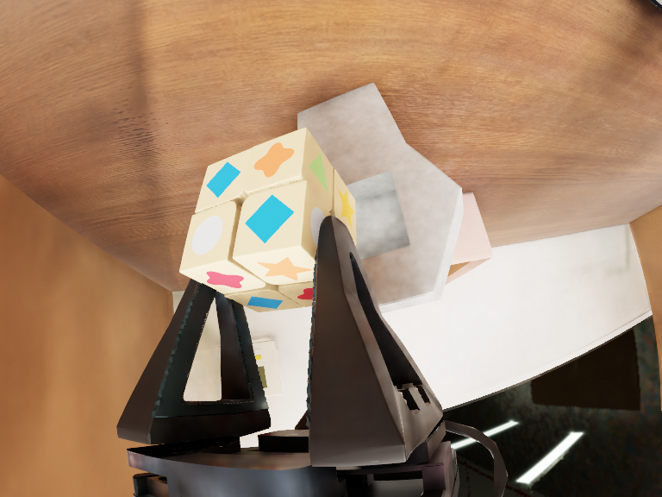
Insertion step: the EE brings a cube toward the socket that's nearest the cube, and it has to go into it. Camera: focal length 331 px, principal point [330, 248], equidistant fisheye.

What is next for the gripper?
Tilt the cube's back end 13° down in the image, pivoting on its leading end. Twist it 5° counterclockwise, as seen from its back end. Shift the cube 8.0 mm right and 36.7 mm up in the image. Then slide it straight in.
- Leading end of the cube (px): [306, 256]
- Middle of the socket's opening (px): [361, 218]
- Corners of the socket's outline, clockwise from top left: [319, 194], [390, 170], [410, 245], [331, 267]
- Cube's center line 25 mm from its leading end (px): [277, 230]
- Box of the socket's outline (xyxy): [319, 170, 410, 267]
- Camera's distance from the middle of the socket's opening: 21.3 cm
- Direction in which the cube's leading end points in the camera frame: [0.41, 0.43, 0.81]
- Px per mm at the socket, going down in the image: 1.5
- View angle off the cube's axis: 38°
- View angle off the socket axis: 26°
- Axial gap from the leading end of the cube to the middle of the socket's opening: 60.2 mm
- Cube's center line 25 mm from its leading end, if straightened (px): [277, 243]
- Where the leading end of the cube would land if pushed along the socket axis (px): [351, 275]
